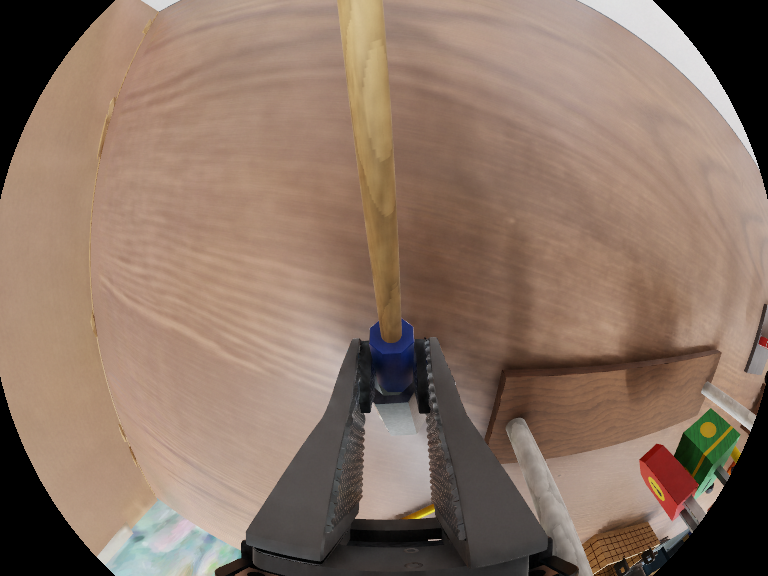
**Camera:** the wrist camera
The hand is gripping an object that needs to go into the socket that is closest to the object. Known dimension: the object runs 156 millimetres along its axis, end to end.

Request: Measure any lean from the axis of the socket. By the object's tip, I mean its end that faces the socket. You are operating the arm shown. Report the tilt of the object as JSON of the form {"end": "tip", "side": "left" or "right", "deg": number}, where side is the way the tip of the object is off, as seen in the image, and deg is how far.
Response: {"end": "tip", "side": "left", "deg": 4.5}
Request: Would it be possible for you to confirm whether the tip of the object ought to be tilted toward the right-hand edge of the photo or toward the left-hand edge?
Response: It ought to be tilted toward the right-hand edge.
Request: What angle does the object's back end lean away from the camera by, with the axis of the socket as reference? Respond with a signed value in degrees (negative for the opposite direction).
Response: -8.8
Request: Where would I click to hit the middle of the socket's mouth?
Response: (391, 379)
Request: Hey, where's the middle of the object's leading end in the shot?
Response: (395, 377)
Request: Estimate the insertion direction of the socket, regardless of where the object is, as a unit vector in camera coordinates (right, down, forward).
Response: [0.18, 0.75, 0.63]
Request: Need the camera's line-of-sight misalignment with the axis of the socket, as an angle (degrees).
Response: 31.7°
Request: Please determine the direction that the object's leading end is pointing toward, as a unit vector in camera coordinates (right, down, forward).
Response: [0.07, 0.67, 0.74]
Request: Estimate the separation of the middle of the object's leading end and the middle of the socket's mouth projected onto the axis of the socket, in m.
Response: 0.0023 m
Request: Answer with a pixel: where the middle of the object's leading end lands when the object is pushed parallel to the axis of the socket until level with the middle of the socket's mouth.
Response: (395, 379)
